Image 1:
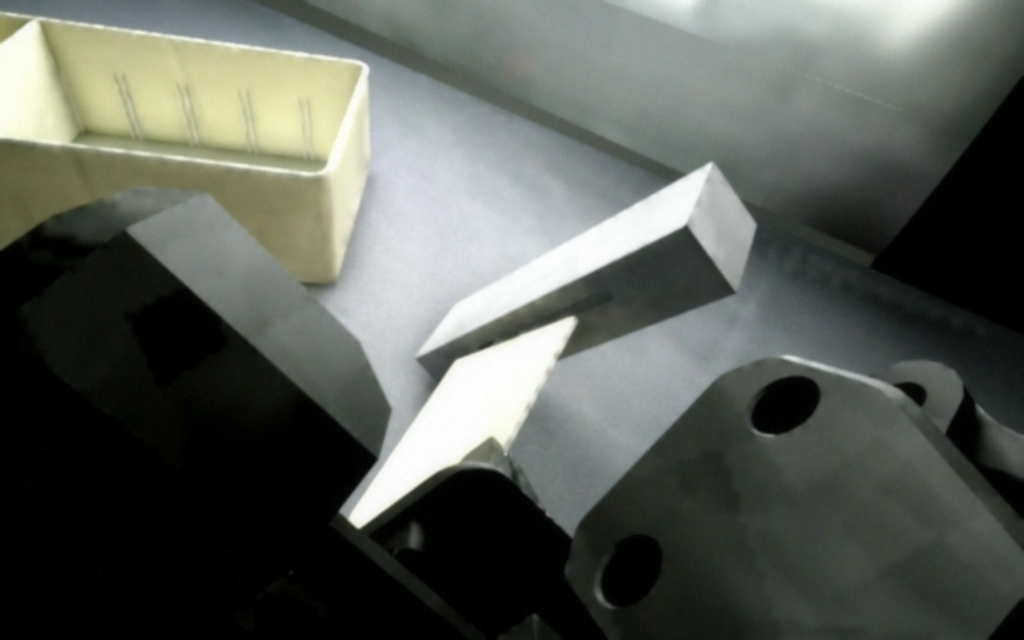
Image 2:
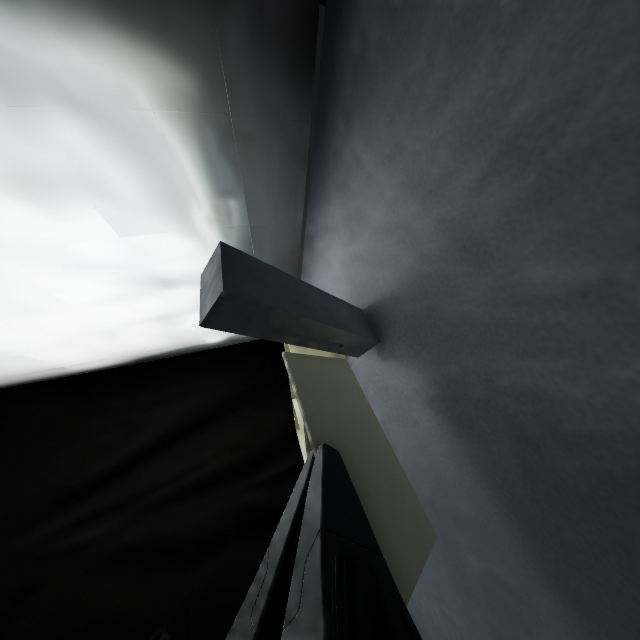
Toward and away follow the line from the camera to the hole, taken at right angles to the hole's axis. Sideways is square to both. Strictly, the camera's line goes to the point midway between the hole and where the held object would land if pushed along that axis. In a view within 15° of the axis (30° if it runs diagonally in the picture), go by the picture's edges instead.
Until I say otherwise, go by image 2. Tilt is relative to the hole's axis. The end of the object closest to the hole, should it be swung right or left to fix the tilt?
It should be swung right.
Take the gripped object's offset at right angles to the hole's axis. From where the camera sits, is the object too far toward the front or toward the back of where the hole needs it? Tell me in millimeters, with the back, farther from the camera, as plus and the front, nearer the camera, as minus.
+6.3 mm
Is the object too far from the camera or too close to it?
Too far from the camera, by 6.3 mm.
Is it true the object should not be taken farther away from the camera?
Yes
